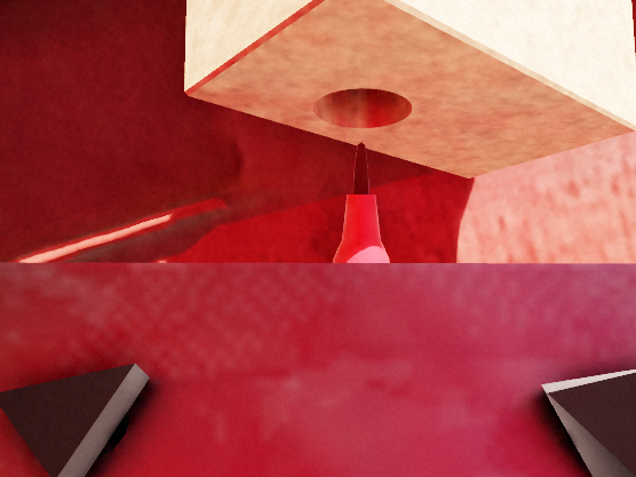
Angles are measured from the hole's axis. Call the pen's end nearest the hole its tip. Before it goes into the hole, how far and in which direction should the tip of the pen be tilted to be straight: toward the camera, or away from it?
15° away from the camera

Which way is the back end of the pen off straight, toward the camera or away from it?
Away from the camera, by 15°.

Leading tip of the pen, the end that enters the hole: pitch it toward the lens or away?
Away
